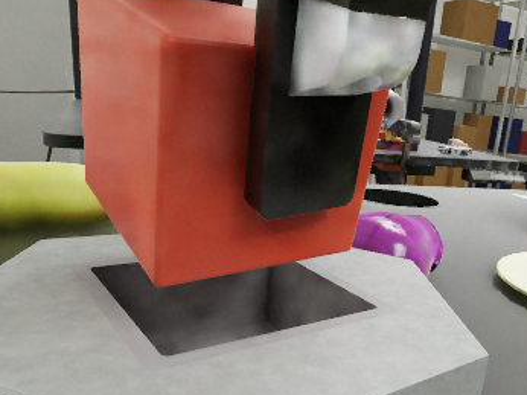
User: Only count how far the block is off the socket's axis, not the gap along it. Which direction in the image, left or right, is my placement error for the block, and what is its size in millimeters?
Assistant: Left, 3.5 mm

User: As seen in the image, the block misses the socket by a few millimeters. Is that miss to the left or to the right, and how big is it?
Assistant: To the left, 3.5 mm

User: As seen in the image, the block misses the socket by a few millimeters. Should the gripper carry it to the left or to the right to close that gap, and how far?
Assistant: To the right, 3.5 mm

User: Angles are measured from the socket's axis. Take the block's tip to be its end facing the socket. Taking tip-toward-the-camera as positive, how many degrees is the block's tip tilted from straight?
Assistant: -14 degrees

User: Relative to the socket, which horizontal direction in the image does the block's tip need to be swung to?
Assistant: Right

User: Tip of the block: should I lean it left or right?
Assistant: Right.

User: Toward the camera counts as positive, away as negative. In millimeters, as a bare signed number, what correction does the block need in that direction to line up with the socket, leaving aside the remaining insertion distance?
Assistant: 10.0
